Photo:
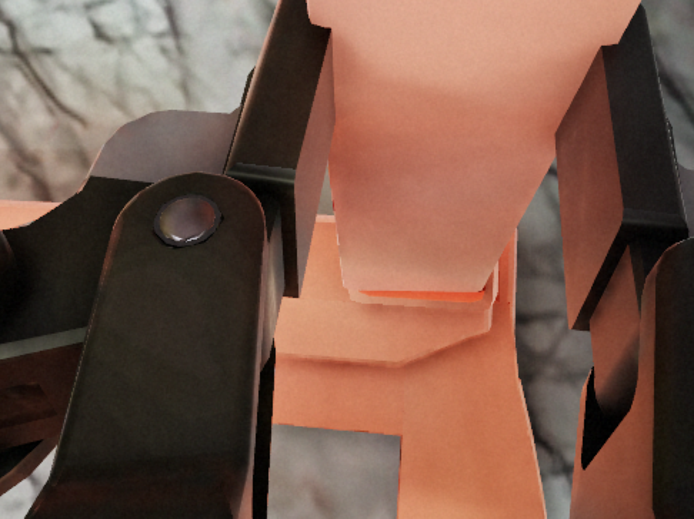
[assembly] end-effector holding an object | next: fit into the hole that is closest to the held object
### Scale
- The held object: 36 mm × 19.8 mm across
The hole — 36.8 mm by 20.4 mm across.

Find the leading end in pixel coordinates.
(414, 253)
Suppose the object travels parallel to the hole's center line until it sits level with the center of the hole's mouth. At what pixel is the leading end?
(422, 250)
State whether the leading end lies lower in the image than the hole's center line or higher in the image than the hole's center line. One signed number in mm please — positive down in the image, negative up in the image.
-3.3
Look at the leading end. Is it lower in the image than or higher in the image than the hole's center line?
higher
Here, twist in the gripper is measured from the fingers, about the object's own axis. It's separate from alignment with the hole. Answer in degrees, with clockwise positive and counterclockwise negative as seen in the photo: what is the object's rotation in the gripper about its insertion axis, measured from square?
-6°
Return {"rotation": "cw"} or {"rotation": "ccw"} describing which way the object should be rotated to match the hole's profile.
{"rotation": "cw"}
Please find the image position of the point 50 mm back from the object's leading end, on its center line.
(427, 178)
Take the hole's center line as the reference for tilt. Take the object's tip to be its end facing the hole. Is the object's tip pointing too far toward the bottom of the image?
Yes
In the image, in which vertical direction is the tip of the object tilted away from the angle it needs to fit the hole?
Down
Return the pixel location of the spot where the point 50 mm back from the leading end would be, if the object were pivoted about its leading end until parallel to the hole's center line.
(364, 269)
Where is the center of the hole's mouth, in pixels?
(420, 262)
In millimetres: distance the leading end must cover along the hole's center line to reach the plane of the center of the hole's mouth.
Hard to tell when looking along the axis: roughly 7 to 28 mm. A look from the side would help.
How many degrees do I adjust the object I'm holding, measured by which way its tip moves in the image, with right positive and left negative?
13°
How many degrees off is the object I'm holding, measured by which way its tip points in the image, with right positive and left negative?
-13°
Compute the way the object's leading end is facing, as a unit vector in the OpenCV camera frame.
[-0.09, 0.47, 0.88]
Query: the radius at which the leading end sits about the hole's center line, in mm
3.4 mm
